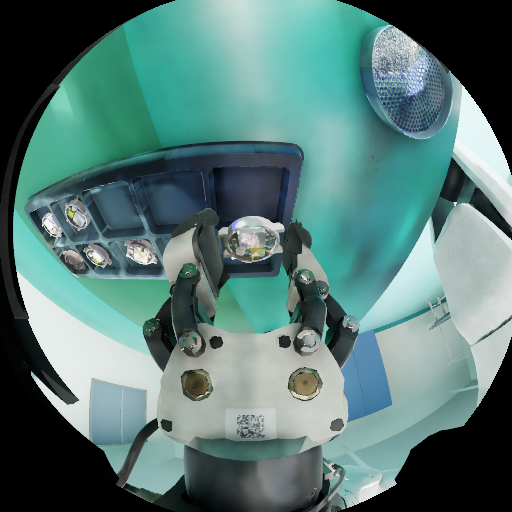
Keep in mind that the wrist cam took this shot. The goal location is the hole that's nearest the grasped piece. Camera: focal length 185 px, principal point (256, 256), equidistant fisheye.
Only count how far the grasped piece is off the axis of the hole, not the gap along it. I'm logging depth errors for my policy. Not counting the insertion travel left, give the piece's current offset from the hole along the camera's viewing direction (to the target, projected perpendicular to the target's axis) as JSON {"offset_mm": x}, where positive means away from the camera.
{"offset_mm": 5}
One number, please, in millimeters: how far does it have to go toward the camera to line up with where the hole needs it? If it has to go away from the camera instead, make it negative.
+5 mm
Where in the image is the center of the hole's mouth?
(248, 201)
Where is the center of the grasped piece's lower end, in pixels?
(251, 235)
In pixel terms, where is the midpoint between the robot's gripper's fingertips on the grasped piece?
(252, 231)
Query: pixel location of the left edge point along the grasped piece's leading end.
(226, 237)
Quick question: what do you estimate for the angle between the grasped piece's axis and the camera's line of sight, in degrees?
43 degrees
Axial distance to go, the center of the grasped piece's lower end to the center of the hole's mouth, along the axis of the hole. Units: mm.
37 mm
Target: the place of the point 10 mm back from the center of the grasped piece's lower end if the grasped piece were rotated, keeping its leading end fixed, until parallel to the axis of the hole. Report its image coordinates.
(252, 245)
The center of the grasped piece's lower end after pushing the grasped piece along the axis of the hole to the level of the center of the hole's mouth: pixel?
(249, 206)
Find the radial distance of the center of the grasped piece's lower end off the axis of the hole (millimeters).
5 mm
